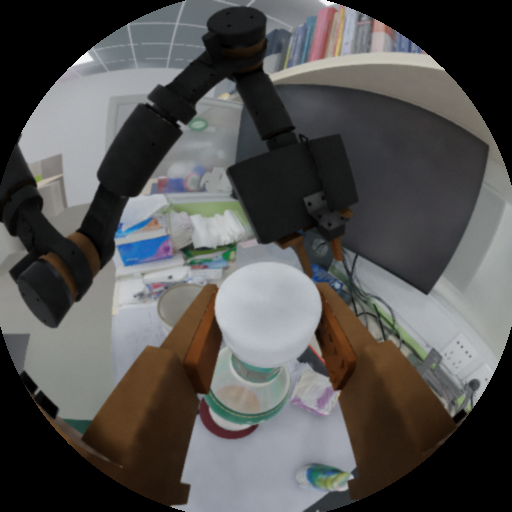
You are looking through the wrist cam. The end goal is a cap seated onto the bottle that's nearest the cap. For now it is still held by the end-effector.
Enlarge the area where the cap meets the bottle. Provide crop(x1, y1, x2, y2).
crop(200, 260, 360, 420)
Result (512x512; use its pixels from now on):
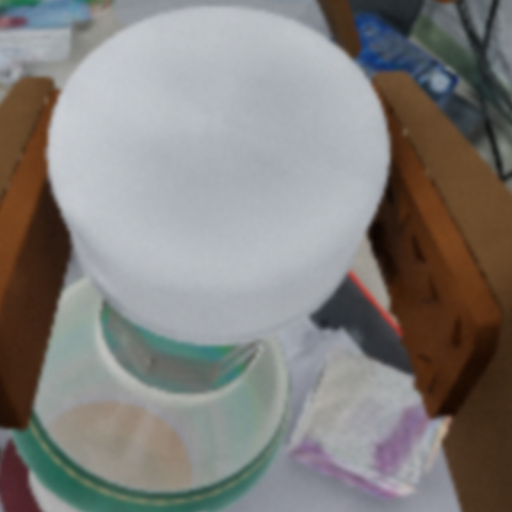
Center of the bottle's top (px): (193, 295)
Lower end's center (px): (216, 206)
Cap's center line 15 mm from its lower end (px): (219, 129)
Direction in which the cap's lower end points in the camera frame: [0.04, 0.73, 0.68]
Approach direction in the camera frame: [-0.17, 0.83, 0.53]
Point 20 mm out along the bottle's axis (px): (223, 223)
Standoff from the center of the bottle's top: 30 mm
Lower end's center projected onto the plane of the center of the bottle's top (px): (171, 321)
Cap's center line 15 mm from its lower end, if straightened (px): (253, 106)
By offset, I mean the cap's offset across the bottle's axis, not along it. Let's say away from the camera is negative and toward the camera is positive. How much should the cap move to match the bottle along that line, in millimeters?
-6 mm
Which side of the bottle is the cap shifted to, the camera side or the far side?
The camera side, 6 mm.
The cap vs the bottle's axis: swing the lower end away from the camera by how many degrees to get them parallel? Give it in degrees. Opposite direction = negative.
-14
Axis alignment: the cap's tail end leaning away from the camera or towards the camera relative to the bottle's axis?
Towards
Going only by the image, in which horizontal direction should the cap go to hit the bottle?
Rightward
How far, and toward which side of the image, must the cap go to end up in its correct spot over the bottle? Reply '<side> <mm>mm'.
right 1mm
